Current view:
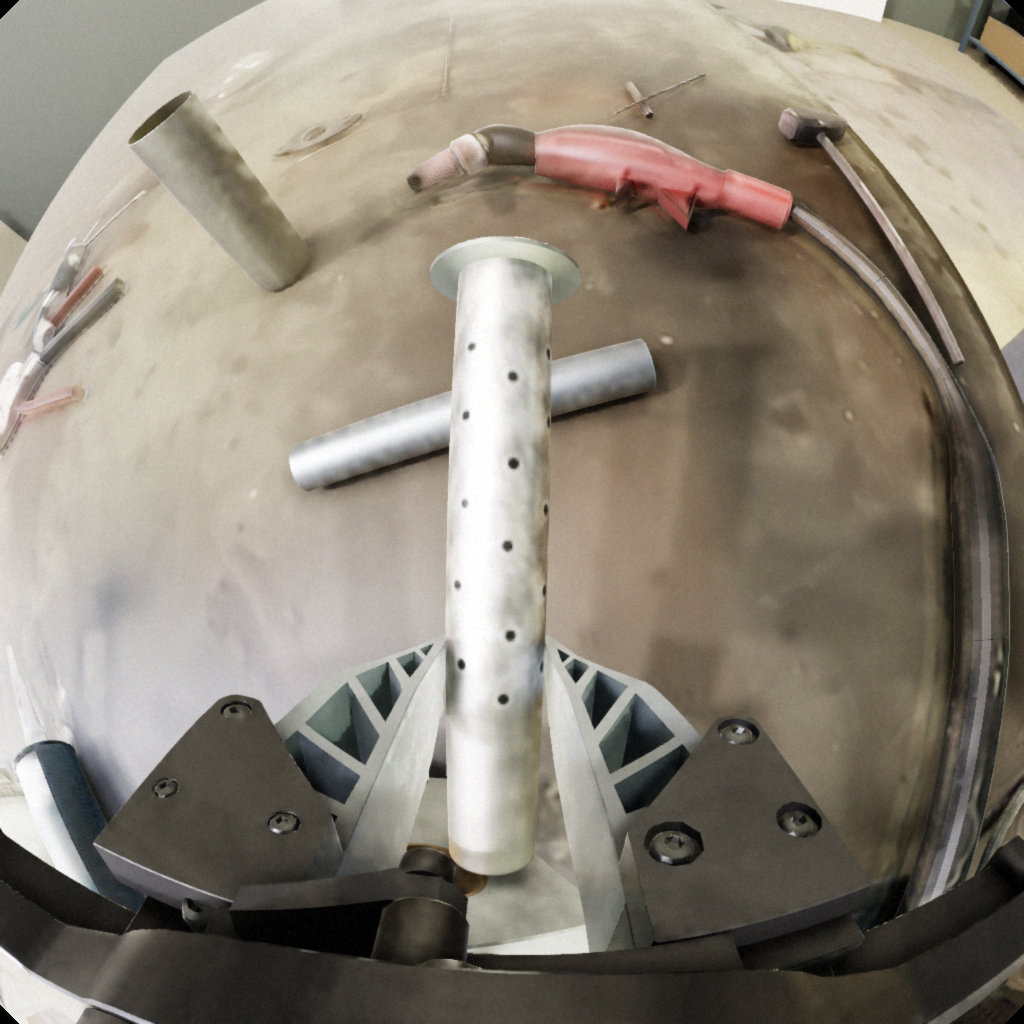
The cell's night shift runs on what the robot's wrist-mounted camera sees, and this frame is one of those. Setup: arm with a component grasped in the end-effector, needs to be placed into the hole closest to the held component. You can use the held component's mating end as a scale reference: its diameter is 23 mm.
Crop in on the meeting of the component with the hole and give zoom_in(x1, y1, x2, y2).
zoom_in(330, 554, 800, 1024)
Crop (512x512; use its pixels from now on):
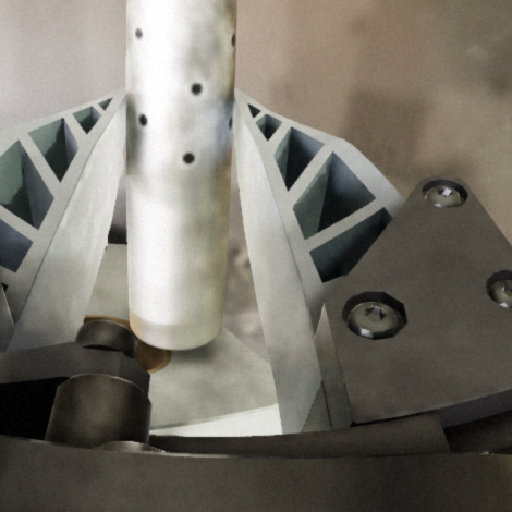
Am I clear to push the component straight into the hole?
No. Swing the component's back end 11° right and 12° away from the camera, pivoting on its leading end. Shift the component 0.0134 m left and 0.0094 m towards the camera. Then push it straight in.
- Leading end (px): (176, 322)
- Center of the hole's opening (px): (113, 343)
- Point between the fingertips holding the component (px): (180, 120)
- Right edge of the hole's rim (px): (166, 355)
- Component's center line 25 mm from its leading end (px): (177, 241)
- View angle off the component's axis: 51°
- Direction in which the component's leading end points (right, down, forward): [-0.03, 1.00, -0.01]
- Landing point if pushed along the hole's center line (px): (172, 338)
